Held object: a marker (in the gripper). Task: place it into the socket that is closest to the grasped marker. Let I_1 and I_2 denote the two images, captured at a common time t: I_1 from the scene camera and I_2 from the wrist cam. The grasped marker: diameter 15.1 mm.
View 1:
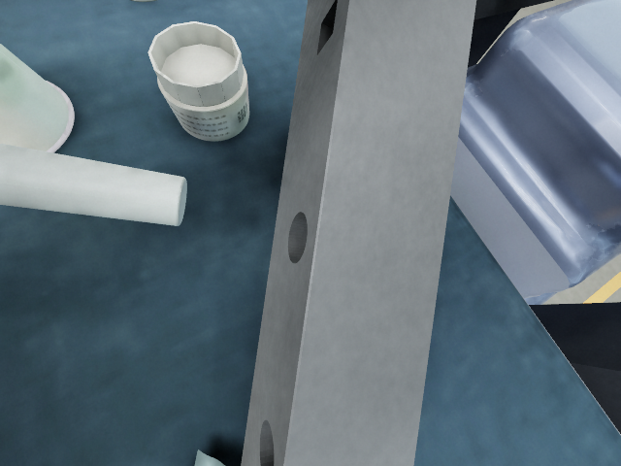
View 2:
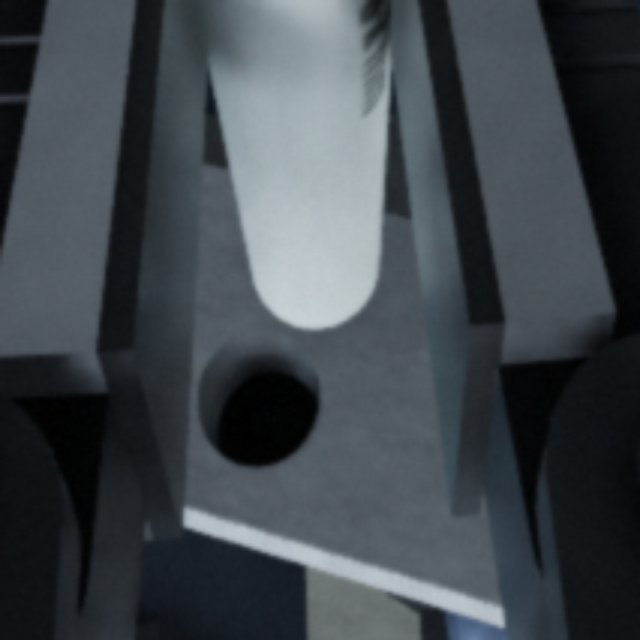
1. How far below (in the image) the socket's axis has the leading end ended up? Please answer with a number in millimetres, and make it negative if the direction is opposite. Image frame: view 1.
-6

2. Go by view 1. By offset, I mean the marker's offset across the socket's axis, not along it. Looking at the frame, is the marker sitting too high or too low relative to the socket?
Too high

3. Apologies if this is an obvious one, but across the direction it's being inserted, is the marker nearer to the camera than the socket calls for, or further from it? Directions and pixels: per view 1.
further

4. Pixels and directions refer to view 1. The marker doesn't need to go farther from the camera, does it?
No, it doesn't.

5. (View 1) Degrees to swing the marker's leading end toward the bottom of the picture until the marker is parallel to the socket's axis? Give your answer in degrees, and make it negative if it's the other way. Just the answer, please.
+1
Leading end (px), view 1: (183, 202)
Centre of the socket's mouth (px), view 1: (296, 237)
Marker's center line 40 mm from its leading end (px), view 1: (8, 175)
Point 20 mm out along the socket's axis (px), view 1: (233, 228)
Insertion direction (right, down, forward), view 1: [0.91, 0.13, 0.40]
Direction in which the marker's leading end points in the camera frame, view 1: [0.93, 0.13, 0.35]
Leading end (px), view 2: (315, 262)
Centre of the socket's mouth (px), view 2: (258, 396)
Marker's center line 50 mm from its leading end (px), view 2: (302, 84)
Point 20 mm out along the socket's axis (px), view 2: (248, 368)
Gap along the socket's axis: 35 mm
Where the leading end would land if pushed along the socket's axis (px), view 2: (321, 325)
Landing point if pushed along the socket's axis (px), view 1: (289, 219)

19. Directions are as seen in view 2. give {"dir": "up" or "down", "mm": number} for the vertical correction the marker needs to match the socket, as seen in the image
{"dir": "down", "mm": 9}

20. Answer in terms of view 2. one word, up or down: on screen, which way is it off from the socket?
up

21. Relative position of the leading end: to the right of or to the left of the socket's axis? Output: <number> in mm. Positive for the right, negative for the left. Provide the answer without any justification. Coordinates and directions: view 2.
+8

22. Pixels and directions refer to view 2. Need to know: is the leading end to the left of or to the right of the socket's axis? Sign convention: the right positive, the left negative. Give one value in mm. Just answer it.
+8
